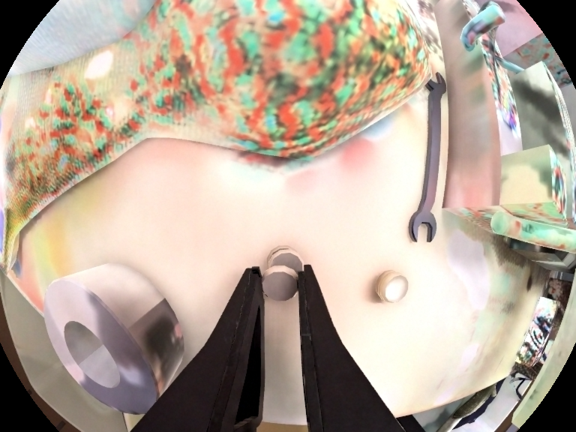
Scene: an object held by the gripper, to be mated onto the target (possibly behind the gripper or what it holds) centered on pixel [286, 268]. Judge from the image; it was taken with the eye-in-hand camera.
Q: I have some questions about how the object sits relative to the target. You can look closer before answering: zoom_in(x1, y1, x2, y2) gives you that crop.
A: zoom_in(240, 230, 340, 330)
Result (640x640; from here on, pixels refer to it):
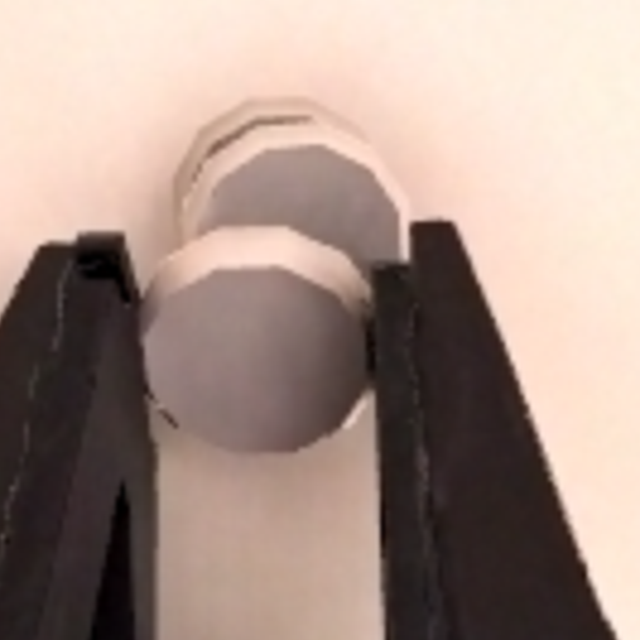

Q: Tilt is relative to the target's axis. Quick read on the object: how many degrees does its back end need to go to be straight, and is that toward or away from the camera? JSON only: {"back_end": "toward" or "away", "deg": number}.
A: {"back_end": "toward", "deg": 10.7}

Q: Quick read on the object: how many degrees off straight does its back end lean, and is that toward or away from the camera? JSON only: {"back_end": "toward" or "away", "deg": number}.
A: {"back_end": "away", "deg": 10.7}

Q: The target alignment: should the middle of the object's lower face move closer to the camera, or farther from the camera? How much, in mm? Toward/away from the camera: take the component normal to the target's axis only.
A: Closer, 3.7 mm

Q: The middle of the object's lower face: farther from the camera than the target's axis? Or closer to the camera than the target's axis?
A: Farther
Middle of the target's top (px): (299, 245)
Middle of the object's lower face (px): (260, 328)
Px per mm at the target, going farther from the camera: 14.1
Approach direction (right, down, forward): [-0.09, 0.00, 1.00]
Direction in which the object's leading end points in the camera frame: [0.02, -0.22, 0.98]

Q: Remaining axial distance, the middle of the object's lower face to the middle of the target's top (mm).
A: Can't tell exactly from nearly end-on: about 2 to 13 mm. A side view would help.
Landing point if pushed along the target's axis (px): (256, 310)
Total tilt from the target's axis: 14.2 degrees
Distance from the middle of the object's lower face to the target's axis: 5.4 mm
